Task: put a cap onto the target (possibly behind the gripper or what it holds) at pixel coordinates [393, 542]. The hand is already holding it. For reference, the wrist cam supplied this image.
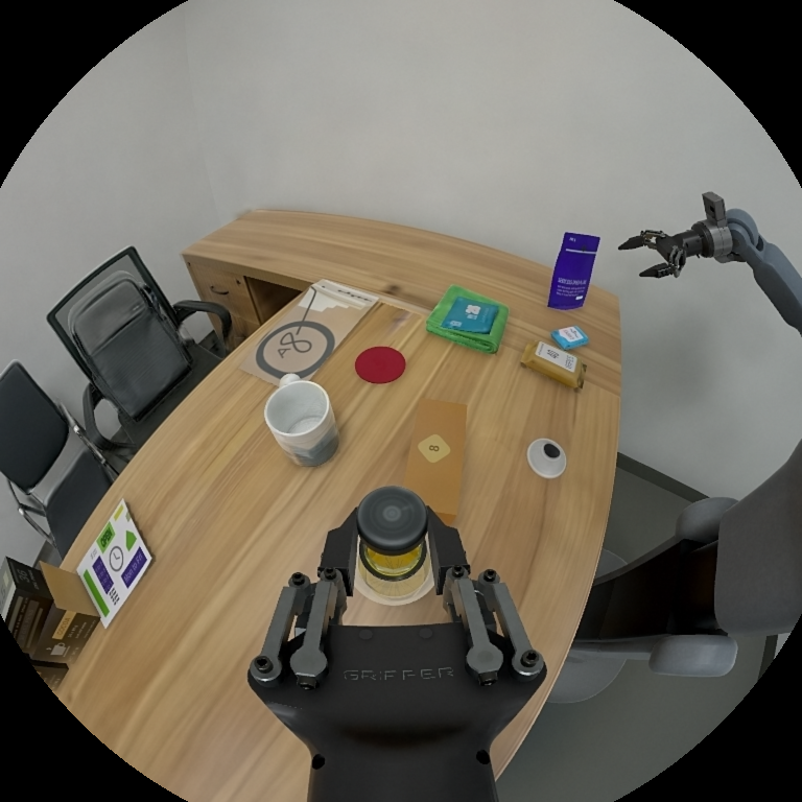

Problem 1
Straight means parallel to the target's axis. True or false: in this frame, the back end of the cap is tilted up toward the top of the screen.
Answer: True

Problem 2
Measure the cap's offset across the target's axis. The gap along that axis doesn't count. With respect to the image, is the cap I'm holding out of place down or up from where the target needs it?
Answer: up
